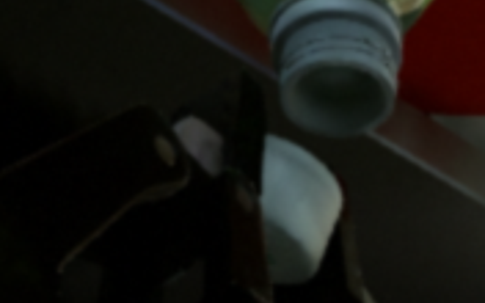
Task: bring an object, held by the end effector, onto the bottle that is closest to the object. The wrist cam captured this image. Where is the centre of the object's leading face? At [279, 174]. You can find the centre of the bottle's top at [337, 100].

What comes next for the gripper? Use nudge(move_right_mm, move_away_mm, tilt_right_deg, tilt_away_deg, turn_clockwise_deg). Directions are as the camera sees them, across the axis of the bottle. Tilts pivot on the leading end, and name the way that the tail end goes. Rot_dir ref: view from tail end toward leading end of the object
nudge(12.0, -13.5, 19, -5, 0)

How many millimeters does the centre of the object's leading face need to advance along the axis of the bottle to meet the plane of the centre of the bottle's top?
9.8 mm

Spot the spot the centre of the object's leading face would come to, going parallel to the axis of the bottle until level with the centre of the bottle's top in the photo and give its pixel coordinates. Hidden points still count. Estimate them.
[282, 138]
